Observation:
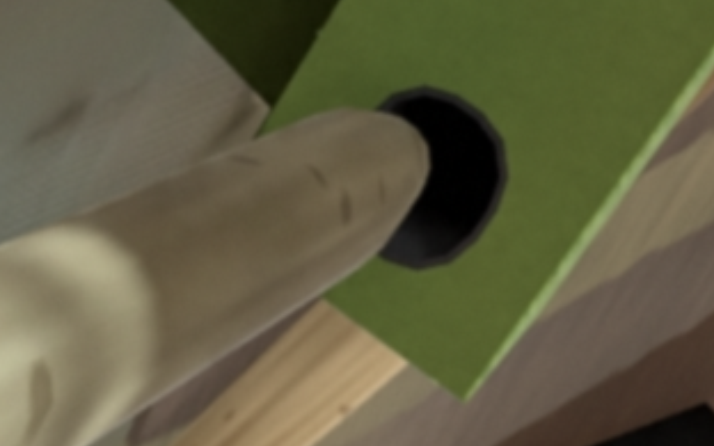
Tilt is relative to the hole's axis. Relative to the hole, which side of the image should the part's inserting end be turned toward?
Right
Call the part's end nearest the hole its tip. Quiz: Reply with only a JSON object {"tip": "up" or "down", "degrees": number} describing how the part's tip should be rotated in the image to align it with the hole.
{"tip": "up", "degrees": 8}
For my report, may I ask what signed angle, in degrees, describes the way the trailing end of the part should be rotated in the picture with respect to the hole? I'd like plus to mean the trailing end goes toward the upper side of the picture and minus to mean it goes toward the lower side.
-8°
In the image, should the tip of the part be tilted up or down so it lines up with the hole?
up
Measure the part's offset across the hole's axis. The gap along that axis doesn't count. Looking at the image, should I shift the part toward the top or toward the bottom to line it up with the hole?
Shift it toward the bottom of the image.
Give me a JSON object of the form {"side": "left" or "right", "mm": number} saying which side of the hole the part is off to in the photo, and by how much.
{"side": "left", "mm": 5.0}
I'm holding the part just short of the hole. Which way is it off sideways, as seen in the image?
Left.
